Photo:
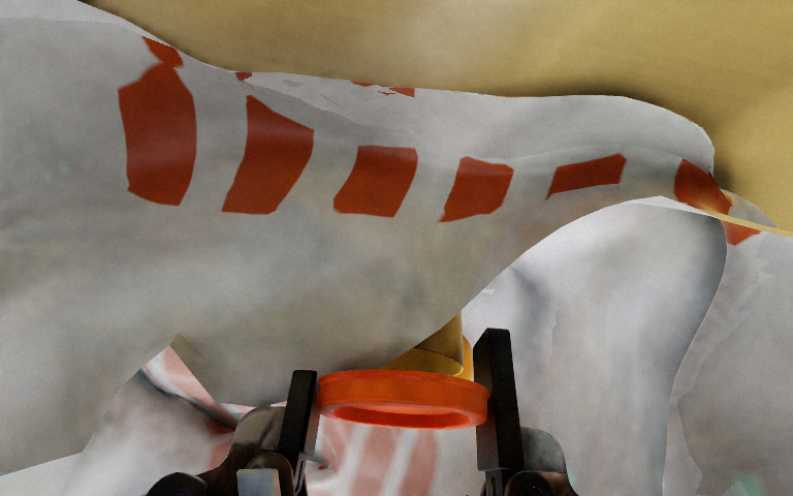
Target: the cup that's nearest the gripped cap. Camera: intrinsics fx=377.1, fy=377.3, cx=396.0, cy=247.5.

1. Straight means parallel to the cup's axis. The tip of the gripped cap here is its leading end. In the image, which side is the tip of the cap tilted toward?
Left

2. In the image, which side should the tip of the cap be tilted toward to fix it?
Right

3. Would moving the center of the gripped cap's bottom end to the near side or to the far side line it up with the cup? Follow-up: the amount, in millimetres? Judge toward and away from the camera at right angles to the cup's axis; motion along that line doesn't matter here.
18 mm to the far side

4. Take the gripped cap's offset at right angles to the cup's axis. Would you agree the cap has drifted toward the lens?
Yes

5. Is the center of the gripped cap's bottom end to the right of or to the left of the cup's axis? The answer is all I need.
right

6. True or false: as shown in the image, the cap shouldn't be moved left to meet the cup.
False

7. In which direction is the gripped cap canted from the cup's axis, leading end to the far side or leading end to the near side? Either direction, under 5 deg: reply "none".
none
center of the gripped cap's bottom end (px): [402, 390]
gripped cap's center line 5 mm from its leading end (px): [401, 407]
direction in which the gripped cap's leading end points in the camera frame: [0.04, -0.85, 0.53]
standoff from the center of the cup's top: 12 mm
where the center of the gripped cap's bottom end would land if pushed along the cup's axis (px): [405, 350]
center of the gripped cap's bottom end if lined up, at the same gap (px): [396, 400]
